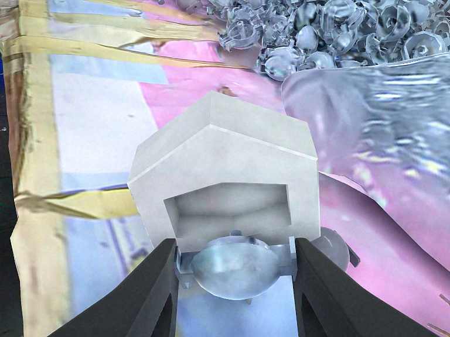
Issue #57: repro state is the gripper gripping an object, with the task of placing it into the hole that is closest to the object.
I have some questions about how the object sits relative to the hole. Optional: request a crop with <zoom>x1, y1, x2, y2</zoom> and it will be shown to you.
<zoom>130, 87, 380, 337</zoom>
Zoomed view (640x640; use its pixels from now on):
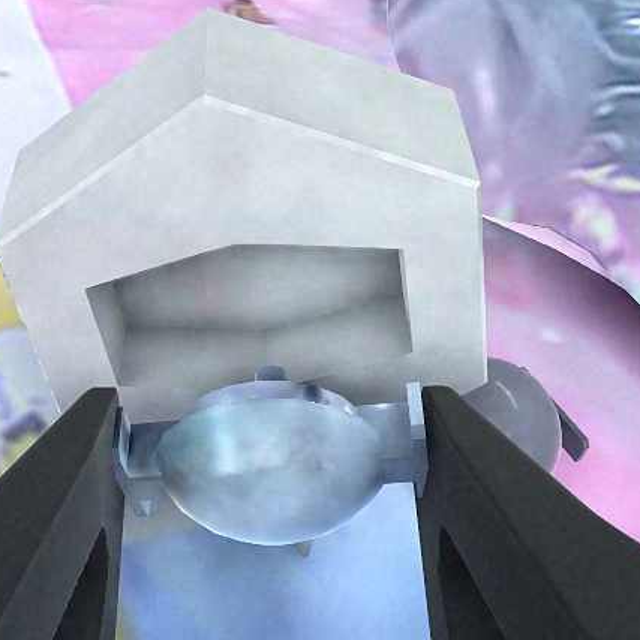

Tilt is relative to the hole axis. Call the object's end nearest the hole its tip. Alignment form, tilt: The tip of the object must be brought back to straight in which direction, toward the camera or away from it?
The tip must be brought back 9° away from the camera.

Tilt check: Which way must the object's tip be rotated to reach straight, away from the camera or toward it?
The tip must be rotated 9° away from the camera.

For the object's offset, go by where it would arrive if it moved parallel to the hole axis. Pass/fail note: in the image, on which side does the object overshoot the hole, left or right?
Right

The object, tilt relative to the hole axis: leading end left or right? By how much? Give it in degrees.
Right, 1°

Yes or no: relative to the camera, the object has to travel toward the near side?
Yes
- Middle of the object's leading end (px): (271, 374)
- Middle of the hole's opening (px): (252, 321)
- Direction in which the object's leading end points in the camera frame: [0.01, -0.73, 0.68]
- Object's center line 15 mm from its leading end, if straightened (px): (274, 484)
